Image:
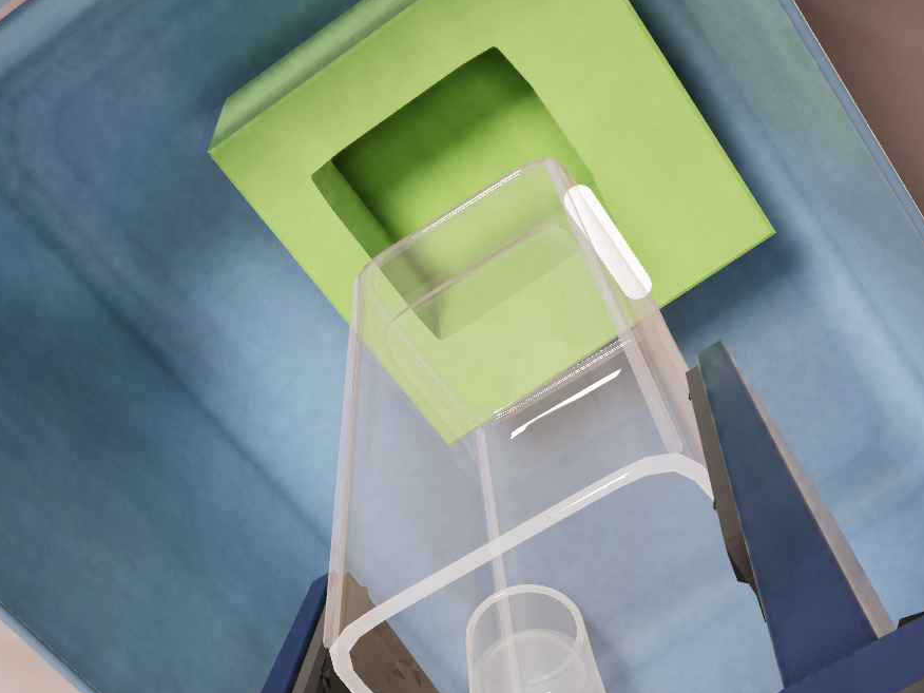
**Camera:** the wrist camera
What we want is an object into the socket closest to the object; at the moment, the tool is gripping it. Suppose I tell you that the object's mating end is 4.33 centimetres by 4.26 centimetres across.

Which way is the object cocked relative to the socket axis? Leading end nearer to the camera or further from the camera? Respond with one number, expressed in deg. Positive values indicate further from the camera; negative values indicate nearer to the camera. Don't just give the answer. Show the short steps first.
If it were straight, the object would be seen about 23° from end-on
It's seen about 30° from end-on
Its rear end leans 30 - 23 = 7° further from the camera, so its leading end points nearer to the camera
=> -7
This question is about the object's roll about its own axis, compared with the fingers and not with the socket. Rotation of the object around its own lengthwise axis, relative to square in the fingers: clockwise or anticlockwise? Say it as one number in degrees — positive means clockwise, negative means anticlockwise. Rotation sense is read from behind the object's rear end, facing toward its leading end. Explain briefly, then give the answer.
Across its leading end, its midline runs from [412, 355] to [612, 234]
Square in the fingers, that would run from [413, 356] to [611, 233]
So it's rolled about 1° clockwise
=> 1
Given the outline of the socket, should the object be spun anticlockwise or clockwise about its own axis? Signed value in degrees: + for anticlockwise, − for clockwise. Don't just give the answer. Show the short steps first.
Across its leading end, its midline runs from [412, 355] to [612, 234]
Matched to the socket, that would run from [414, 357] to [611, 232]
So it's rolled about 1° clockwise
=> 1
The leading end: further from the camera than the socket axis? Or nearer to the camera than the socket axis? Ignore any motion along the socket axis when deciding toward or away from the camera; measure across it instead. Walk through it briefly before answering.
Leading end at [510, 295], socket at [467, 198]
Gap along the axis ≈ 33.5 mm
Pushed straight in, it lands at [493, 231]
Its miss has a component of 37.6 px further from the camera
Scale that way ≈ 4.9 px/mm
Offset = 37.6 / 4.9 = 7.7 mm
=> further
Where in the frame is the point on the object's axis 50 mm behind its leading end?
[551, 467]
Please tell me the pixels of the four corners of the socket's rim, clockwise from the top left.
[305, 175], [498, 38], [624, 220], [439, 345]
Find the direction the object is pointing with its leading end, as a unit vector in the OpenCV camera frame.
[-0.11, -0.52, 0.85]
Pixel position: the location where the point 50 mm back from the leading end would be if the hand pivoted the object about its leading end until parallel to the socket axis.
[546, 430]
